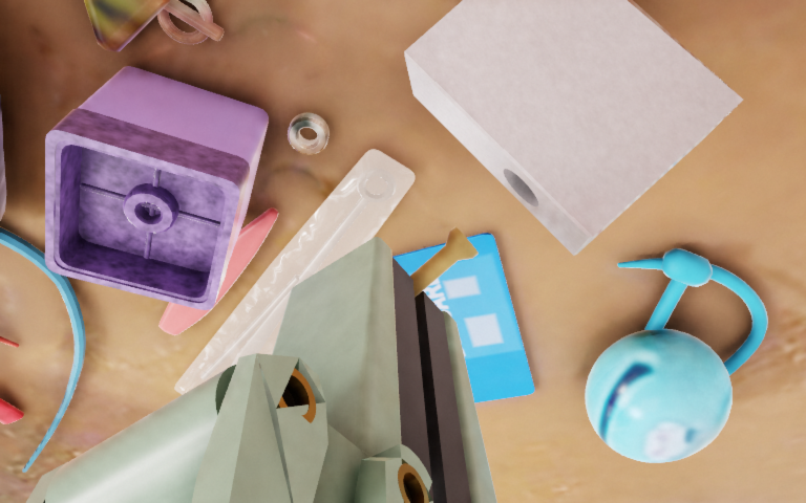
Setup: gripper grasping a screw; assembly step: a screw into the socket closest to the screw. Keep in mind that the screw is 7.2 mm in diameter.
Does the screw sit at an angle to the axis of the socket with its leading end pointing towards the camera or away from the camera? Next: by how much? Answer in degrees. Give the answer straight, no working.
towards, 3°

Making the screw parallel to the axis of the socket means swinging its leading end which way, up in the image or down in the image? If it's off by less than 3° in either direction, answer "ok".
ok

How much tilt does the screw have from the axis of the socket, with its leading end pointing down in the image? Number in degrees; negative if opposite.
+1

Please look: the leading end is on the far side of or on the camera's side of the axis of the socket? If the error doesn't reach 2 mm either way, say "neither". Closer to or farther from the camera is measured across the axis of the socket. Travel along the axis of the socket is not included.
far side

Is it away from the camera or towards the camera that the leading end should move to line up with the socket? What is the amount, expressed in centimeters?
towards, 0.4 cm
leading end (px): (466, 240)
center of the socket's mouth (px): (520, 187)
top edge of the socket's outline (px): (503, 169)
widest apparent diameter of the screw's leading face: 36 px
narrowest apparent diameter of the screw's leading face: 3 px
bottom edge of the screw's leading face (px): (478, 253)
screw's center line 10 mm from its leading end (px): (429, 272)
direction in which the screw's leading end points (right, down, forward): [0.76, -0.65, -0.02]
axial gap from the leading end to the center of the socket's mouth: 1.4 cm
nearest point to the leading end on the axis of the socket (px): (466, 236)
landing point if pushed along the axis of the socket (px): (519, 193)
